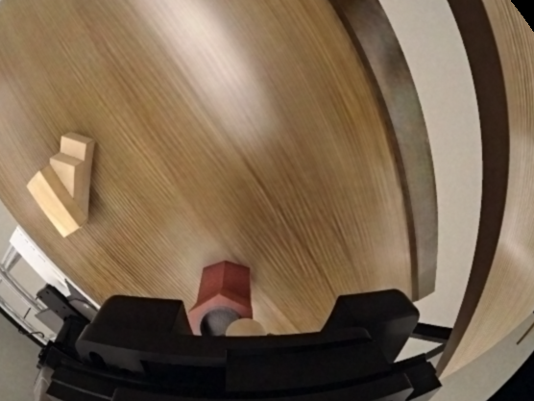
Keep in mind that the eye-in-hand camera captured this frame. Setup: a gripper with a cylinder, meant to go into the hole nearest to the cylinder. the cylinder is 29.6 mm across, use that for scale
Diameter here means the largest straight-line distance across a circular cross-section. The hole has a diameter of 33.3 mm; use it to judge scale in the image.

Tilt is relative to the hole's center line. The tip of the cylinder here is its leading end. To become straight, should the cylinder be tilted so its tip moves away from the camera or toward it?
It should be tilted so its tip moves away from the camera.
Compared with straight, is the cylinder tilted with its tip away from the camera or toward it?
It's tilted with its tip toward the camera.
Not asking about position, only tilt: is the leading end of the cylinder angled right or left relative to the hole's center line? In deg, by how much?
1 deg left
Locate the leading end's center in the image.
(245,336)
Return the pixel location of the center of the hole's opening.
(221,329)
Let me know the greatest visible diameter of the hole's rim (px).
43
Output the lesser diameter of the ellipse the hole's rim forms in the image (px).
39
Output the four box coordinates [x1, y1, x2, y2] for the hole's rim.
[200, 308, 242, 348]
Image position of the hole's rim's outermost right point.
(243,330)
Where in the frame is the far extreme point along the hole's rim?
(220,348)
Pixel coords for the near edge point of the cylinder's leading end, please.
(247,317)
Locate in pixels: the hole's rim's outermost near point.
(222,308)
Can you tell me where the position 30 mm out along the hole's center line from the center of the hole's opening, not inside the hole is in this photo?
(217,343)
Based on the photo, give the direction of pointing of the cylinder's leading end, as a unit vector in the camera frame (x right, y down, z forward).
[-0.02, 0.00, 1.00]
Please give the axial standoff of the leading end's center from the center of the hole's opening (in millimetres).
12.5
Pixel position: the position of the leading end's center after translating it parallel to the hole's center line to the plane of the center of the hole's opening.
(245,330)
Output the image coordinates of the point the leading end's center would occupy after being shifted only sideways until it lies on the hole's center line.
(219,334)
